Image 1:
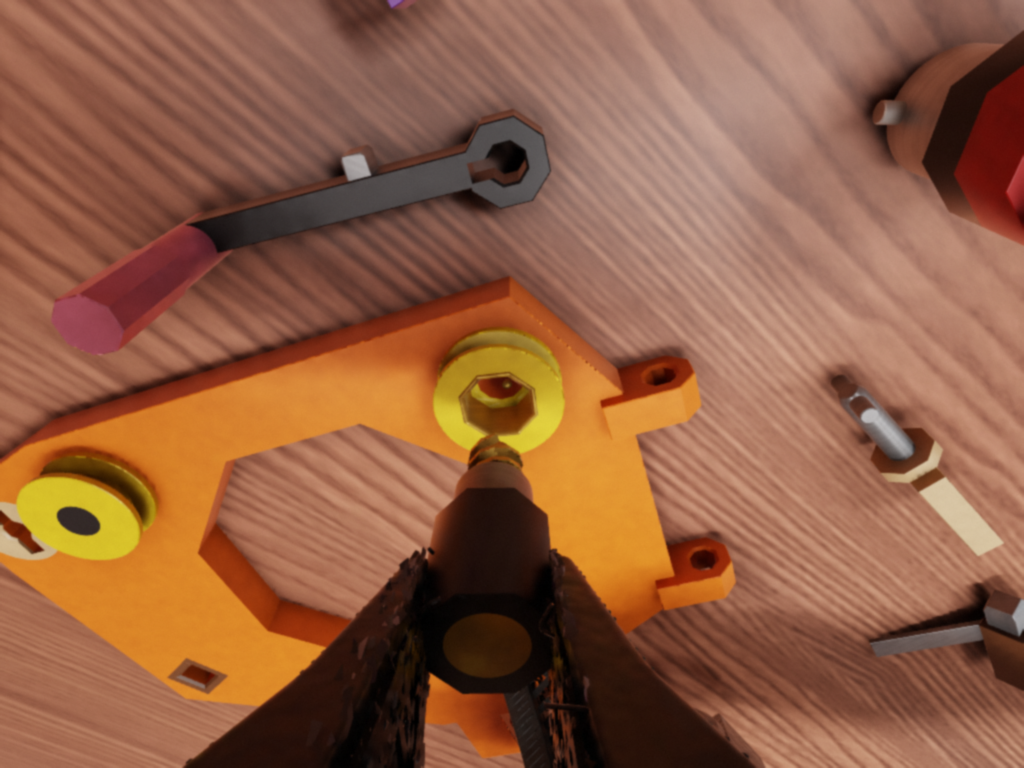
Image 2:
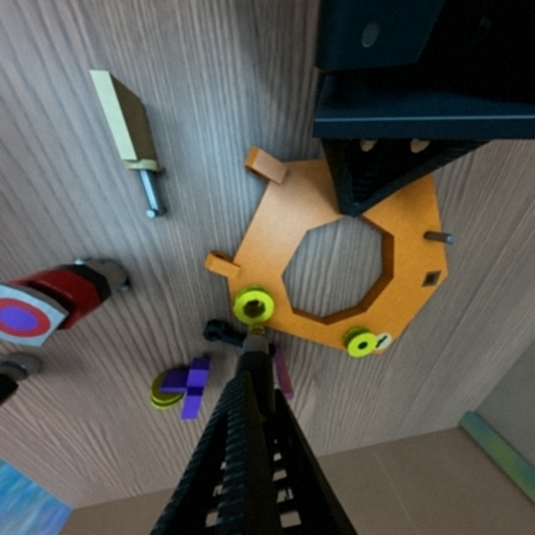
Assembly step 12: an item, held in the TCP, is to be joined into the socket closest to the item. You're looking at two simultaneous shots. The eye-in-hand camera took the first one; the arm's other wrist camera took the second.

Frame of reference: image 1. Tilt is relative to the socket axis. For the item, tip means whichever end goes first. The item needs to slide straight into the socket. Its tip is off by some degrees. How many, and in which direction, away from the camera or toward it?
7.9 degrees, away from the camera.
